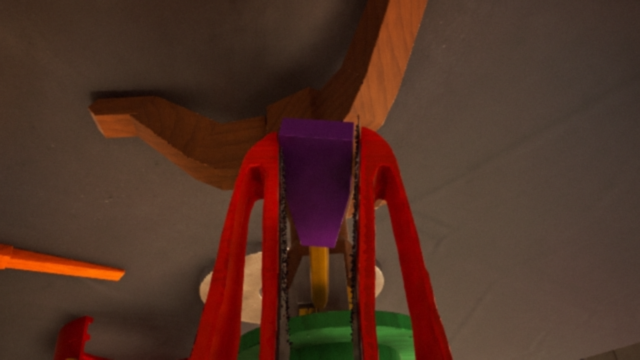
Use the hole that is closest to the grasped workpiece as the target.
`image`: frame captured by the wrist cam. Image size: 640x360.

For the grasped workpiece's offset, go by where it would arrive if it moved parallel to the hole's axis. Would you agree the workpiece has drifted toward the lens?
No

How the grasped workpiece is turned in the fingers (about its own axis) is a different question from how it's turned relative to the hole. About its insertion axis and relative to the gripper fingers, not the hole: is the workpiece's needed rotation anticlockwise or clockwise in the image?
anticlockwise

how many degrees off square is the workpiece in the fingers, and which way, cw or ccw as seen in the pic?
7° cw

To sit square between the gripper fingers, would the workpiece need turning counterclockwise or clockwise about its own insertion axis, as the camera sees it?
Counterclockwise

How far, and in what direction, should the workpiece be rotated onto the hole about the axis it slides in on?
11 degrees counterclockwise

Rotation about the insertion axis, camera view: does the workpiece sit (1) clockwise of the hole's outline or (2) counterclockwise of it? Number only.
1

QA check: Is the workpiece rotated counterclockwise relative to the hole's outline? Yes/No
No

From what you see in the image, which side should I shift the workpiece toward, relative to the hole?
The left

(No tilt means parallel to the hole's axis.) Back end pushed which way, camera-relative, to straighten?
Toward the camera.

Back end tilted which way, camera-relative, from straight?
Away from the camera.

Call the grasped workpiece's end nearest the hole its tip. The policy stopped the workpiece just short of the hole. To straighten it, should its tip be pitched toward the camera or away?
Its tip should be pitched away from the camera.
